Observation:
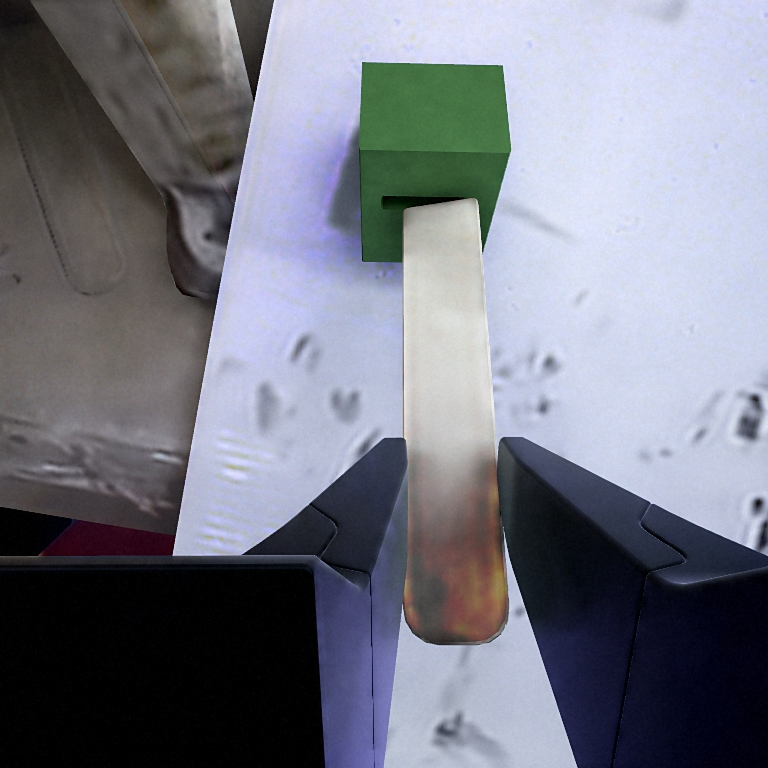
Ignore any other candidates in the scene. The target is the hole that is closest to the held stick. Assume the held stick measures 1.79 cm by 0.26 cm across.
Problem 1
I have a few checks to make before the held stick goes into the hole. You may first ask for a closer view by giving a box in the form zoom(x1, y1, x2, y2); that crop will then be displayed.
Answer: zoom(280, 80, 600, 400)
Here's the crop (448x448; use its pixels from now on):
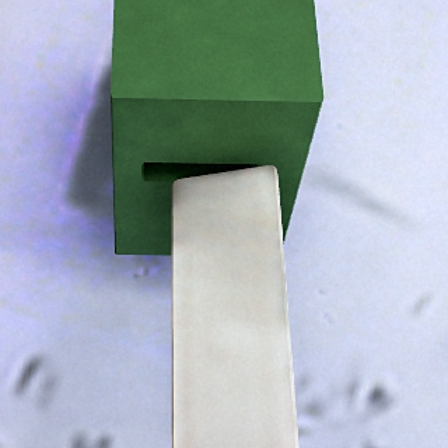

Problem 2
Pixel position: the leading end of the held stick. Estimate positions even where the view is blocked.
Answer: (223, 176)

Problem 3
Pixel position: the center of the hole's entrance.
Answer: (199, 172)

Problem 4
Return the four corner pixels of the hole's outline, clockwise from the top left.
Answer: (141, 162), (259, 164), (255, 183), (141, 181)

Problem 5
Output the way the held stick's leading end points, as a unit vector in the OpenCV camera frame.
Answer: [0.01, -0.89, 0.46]

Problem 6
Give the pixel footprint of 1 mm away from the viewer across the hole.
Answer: 3.9

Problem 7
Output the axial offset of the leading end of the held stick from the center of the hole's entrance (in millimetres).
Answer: 3 mm

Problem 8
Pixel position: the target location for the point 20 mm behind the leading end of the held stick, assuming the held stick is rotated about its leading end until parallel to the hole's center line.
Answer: (227, 274)

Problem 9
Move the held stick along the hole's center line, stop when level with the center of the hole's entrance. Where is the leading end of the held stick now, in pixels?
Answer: (223, 163)

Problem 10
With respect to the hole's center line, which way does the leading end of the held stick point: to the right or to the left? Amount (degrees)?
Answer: 0°

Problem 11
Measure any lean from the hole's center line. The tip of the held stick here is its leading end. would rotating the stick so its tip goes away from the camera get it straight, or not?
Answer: no

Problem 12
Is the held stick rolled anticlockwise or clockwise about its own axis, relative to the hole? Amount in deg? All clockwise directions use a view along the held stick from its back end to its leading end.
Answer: Anticlockwise, 14°

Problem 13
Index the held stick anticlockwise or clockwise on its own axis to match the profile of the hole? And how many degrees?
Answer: Clockwise, 14°

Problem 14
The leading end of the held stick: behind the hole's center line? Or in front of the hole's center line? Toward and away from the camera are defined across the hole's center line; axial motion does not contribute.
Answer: In front

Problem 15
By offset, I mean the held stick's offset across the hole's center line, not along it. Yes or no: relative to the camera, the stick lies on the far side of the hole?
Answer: No

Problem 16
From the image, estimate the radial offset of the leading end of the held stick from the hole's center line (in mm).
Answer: 5 mm
